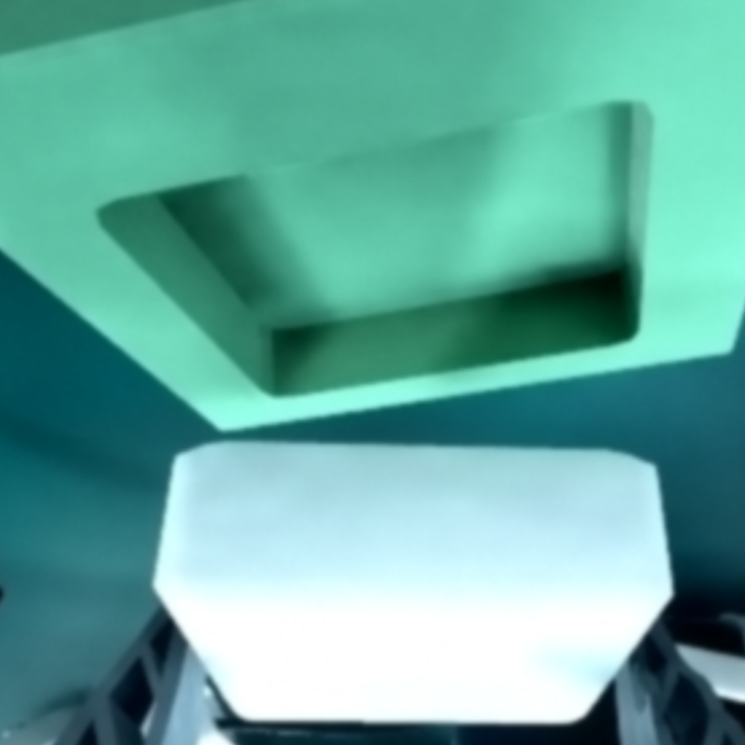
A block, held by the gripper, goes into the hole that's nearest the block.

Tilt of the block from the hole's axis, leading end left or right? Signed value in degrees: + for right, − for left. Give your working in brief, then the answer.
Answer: Leading end at (415, 533)
20 mm back along its center line: (413, 668)
If it were straight, that would be at (427, 673)
The difference has a component of 12.5 px left
At about 7.4 px/mm, that's 12.5 / 7.4 = 1.7 mm
Its tail end leans asin(1.7 / 20) = 5° that way, so its leading end points right
Final answer: 5

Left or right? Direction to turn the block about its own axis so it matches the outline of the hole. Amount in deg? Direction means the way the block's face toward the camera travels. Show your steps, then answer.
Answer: Across its leading end, its midline runs from (221, 530) to (606, 536)
Matched to the hole, that would run from (234, 549) to (610, 516)
So it's rolled about 14° right
Final answer: left, 14°

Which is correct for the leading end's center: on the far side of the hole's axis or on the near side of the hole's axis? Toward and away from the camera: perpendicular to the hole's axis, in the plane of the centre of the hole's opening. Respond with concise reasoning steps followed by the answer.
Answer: Leading end at (415, 533), hole at (412, 286)
Gap along the axis ≈ 28.6 mm
Pushed straight in, it lands at (400, 353)
Its miss has a component of 64.7 px to the far side
Scale that way ≈ 3.42 px/mm
Offset = 64.7 / 3.42 = 18.9 mm
Final answer: far side

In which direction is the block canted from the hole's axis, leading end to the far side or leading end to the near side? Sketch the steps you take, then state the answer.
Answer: If it were straight, the block would be seen about 75° from end-on
It's seen about 64° from end-on
Its tail end leans 75 - 64 = 11° to the near side, so its leading end points to the far side
Final answer: far side
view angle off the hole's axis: 59°
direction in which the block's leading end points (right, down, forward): [-0.01, -0.88, 0.47]
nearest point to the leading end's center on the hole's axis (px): (430, 492)
